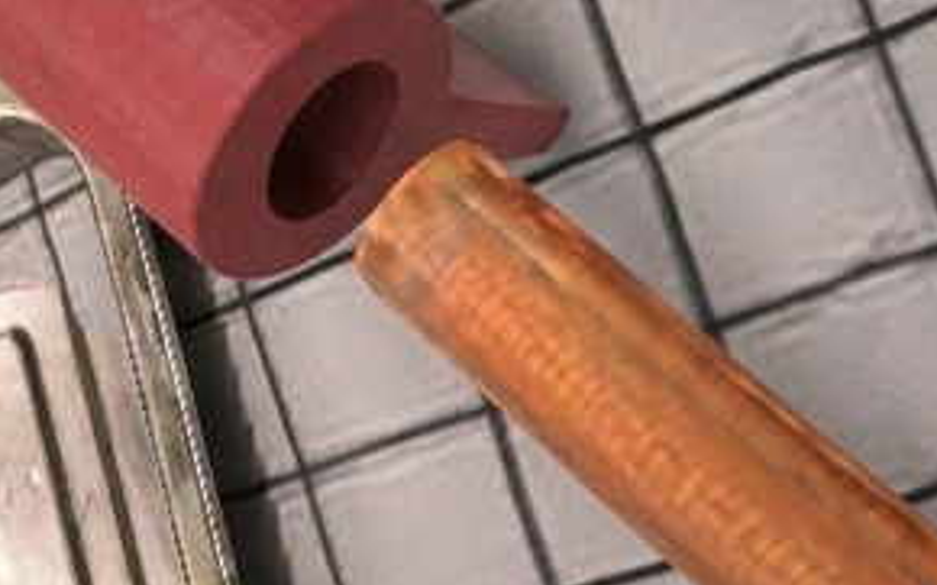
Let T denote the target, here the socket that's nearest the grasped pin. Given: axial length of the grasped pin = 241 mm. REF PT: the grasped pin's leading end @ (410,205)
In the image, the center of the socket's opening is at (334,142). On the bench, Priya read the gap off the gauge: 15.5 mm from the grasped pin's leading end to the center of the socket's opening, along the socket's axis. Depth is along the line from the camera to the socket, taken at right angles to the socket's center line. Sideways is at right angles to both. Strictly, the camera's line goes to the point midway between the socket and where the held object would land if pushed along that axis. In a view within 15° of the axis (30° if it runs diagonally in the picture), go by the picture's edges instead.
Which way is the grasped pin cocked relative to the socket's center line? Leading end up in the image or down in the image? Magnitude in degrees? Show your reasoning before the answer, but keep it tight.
Leading end at (410,205)
50 mm back along its center line: (685,441)
If it were straight, that would be at (687,430)
The difference has a component of 9.8 px down in the image
At about 7.83 px/mm, that's 9.8 / 7.83 = 1.3 mm
Its back end leans asin(1.3 / 50) = 1° that way, so its leading end points up in the image
Answer: Up, 1°

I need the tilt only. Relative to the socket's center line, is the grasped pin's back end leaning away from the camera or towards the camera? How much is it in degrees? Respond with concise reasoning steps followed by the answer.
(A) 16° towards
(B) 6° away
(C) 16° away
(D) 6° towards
If it were straight, the grasped pin would be seen about 65° from end-on
It's seen about 71° from end-on
Its back end leans 71 - 65 = 6° away from the camera, so its leading end points towards the camera
Answer: B
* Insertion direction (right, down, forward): [-0.75, -0.56, 0.35]
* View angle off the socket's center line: 61°
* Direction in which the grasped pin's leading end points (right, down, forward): [-0.76, -0.61, 0.25]
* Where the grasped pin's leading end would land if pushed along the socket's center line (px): (333,143)
